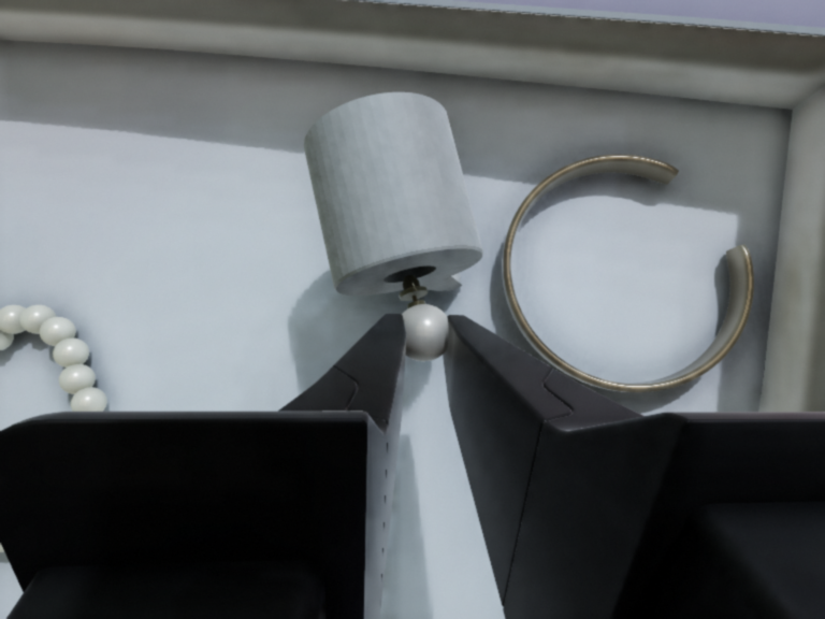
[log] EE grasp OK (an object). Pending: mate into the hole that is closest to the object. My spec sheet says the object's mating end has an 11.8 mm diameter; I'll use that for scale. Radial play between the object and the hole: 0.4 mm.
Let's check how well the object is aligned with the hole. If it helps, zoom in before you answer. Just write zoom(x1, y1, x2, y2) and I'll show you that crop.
zoom(330, 220, 480, 370)
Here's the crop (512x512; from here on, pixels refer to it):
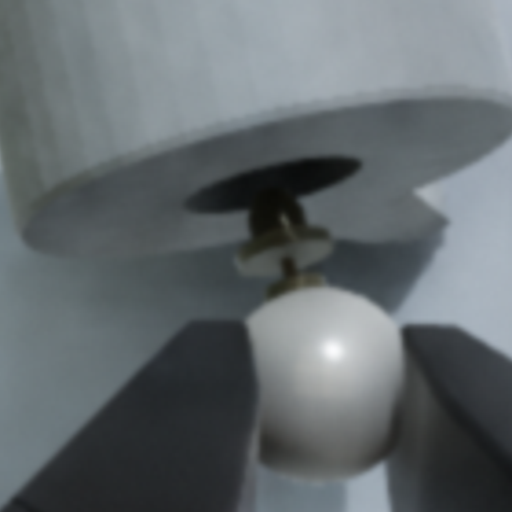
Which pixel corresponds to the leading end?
(268, 190)
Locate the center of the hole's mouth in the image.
(272, 186)
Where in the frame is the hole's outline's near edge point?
(267, 166)
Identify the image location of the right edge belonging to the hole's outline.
(362, 164)
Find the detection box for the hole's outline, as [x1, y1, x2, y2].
[183, 156, 361, 213]
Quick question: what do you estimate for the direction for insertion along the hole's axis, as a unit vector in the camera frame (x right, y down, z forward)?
[-0.23, -0.96, 0.14]
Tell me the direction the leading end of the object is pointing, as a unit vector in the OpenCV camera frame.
[-0.24, -0.94, 0.25]
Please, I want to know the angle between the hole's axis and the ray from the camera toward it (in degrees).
78°
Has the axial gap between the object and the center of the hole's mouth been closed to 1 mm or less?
Yes
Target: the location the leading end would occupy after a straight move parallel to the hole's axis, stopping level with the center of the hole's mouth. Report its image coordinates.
(267, 185)
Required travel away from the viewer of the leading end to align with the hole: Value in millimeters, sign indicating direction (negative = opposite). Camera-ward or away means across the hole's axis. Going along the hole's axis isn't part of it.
+0.5
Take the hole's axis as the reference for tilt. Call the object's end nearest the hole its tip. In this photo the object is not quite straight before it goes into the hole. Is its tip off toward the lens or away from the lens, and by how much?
Away from the lens, 7°
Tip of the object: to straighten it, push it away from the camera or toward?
Toward
